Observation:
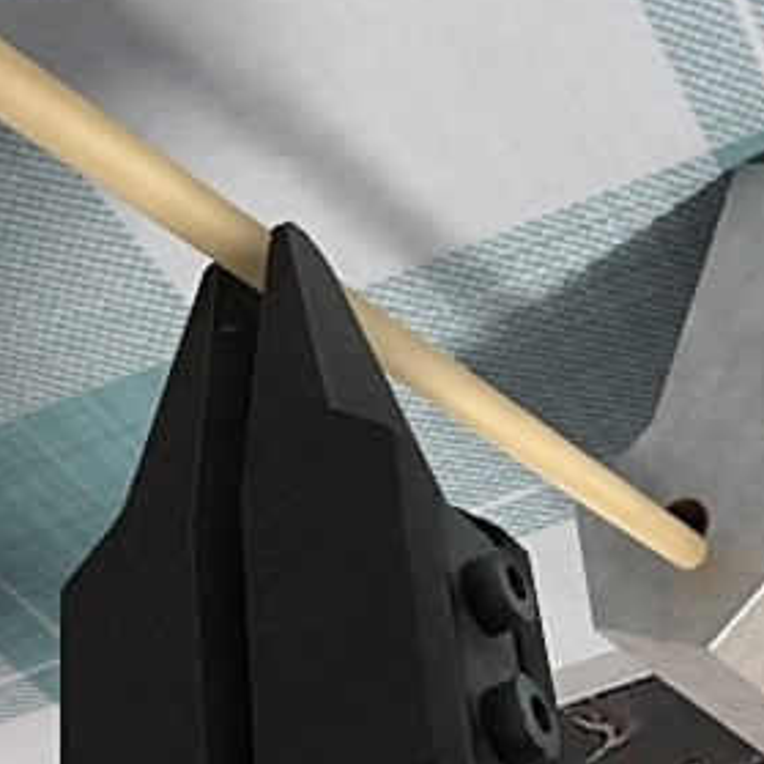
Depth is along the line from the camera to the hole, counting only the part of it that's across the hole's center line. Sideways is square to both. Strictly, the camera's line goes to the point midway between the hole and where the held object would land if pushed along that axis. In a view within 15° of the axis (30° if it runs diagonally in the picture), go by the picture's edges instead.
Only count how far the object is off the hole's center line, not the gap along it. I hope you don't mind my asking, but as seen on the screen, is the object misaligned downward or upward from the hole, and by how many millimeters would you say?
Downward, 1.9 mm
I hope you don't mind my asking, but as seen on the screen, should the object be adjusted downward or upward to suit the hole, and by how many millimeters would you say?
Upward, 1.9 mm
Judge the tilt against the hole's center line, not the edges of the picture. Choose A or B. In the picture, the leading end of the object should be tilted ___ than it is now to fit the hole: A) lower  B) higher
A
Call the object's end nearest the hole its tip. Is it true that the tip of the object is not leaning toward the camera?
Yes
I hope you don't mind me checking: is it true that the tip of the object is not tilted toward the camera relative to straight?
Yes
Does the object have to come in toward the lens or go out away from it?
out
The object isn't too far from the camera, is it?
No, it isn't.
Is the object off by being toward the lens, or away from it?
Toward the lens, 3.7 mm.
